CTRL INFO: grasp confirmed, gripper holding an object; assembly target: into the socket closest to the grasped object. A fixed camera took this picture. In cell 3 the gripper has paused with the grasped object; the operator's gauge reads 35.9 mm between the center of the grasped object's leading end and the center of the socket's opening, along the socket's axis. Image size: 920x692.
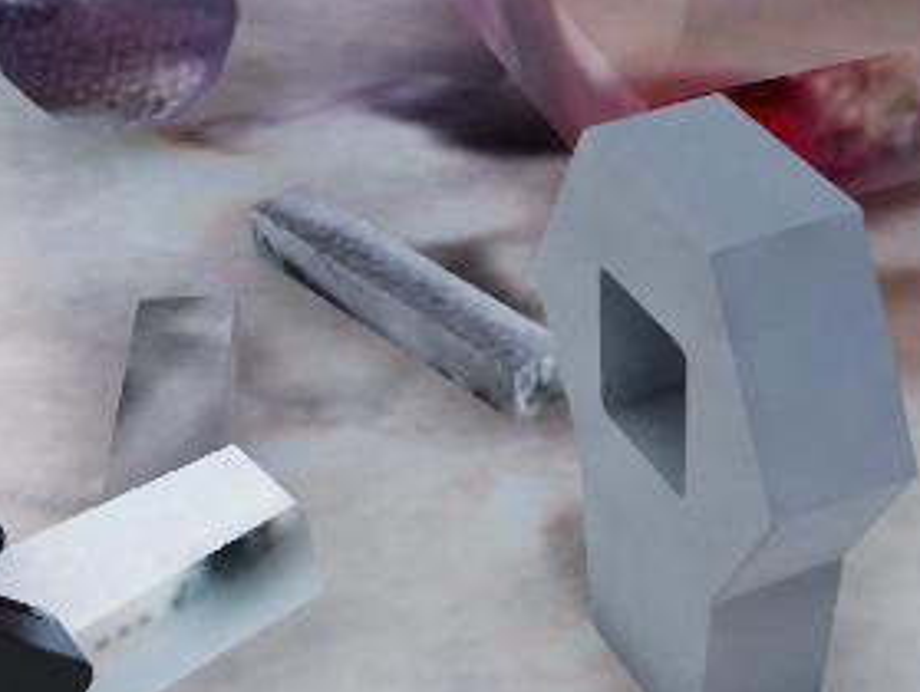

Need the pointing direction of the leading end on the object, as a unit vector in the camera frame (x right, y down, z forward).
[0.82, -0.47, 0.33]
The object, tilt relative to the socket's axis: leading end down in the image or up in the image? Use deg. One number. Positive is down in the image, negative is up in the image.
-10
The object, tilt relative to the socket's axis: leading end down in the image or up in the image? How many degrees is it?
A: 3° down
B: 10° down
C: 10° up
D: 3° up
C
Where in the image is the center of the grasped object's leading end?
[285, 515]
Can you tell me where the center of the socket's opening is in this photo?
[641, 382]
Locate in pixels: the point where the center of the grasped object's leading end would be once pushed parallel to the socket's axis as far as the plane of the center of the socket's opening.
[642, 399]
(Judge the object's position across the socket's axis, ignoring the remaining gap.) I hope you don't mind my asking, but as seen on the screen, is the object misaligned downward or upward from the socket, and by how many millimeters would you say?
Downward, 1.6 mm
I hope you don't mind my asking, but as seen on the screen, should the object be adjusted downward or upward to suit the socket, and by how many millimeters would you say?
Upward, 1.6 mm
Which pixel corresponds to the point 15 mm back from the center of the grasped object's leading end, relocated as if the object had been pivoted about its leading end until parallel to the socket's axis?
[121, 568]
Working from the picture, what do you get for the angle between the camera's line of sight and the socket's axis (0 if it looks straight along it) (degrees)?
67
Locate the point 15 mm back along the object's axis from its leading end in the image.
[134, 595]
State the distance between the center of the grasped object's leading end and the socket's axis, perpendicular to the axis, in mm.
1.9
